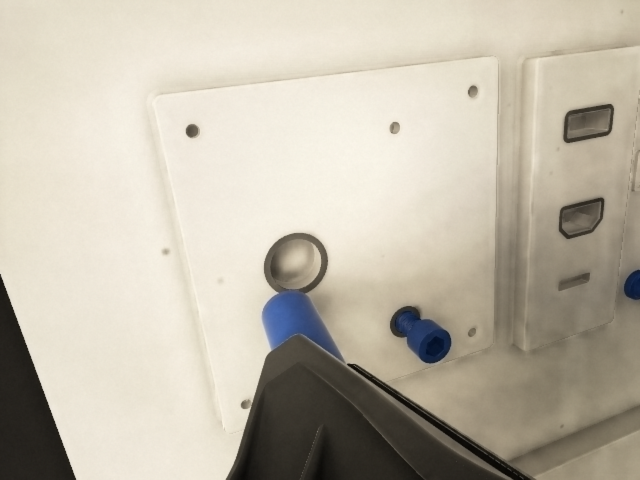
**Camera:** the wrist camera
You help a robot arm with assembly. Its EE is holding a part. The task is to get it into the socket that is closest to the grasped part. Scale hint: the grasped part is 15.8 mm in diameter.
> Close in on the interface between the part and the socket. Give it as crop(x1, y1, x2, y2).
crop(230, 240, 390, 400)
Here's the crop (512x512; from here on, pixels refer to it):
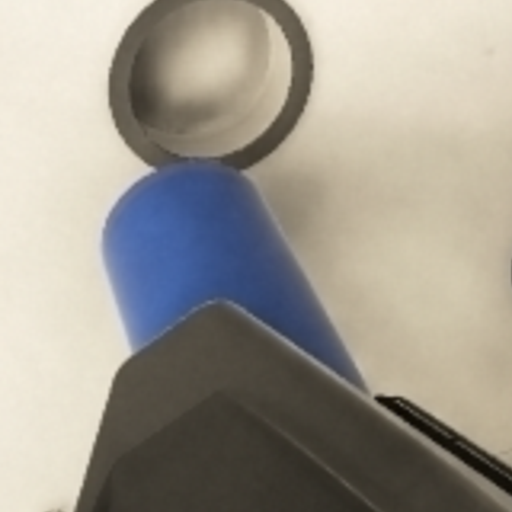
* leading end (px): x=185, y=235
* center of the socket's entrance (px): x=213, y=80
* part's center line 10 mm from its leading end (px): x=211, y=294
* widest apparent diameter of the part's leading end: 174 px
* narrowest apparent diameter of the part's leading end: 146 px
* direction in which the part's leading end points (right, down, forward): [-0.28, -0.36, 0.89]
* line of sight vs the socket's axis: 26 degrees

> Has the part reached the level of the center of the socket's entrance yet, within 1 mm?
no
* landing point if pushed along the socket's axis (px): x=147, y=177
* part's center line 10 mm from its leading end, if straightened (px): x=218, y=285

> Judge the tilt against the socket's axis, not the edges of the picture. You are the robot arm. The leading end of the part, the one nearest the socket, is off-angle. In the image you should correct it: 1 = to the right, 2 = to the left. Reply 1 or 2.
2

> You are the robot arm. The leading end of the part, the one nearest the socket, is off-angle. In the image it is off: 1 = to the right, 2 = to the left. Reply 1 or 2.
1

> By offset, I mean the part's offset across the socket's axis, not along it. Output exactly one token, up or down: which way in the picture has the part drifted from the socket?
down

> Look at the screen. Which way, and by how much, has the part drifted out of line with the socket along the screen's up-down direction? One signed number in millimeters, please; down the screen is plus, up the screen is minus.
+9 mm
